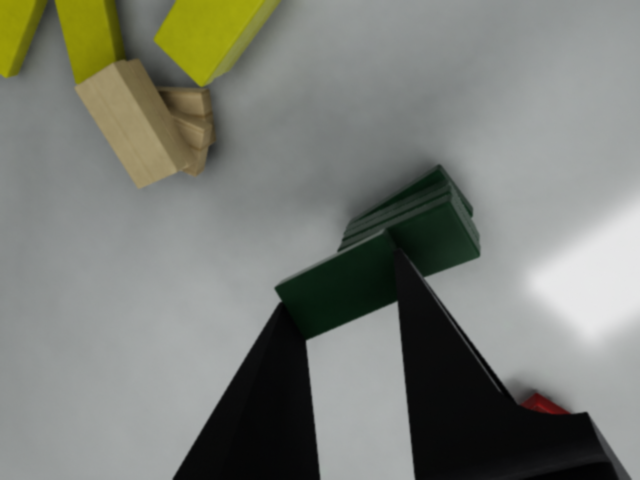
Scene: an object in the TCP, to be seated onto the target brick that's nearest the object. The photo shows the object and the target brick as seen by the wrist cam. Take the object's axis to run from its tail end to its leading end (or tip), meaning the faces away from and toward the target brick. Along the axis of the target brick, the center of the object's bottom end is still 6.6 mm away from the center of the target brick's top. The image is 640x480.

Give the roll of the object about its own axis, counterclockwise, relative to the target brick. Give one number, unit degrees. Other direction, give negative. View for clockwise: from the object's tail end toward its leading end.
1.1
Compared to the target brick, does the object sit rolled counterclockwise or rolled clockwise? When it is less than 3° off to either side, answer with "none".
none
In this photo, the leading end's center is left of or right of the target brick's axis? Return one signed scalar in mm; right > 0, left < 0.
-14.5
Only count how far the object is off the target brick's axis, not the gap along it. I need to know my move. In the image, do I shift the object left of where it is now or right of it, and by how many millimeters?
Right of it, 14.5 mm
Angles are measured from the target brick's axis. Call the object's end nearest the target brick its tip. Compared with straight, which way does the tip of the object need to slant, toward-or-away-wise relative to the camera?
Toward the camera
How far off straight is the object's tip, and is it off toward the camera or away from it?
12.0°, away from the camera
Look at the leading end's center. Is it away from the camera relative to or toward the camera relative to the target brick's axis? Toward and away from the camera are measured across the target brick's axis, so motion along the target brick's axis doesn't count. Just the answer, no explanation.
away
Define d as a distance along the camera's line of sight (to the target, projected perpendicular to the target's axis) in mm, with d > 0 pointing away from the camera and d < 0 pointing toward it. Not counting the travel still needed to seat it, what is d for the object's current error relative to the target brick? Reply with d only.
14.2
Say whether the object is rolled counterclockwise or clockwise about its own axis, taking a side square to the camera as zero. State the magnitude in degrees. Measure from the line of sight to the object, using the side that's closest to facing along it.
clockwise, 28.7°
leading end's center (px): (346, 282)
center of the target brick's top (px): (404, 254)
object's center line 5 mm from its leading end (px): (343, 288)
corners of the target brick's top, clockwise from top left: (334, 251), (449, 201), (482, 258), (367, 300)
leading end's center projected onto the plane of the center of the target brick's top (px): (351, 272)
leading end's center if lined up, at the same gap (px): (401, 265)
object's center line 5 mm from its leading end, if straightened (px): (343, 291)
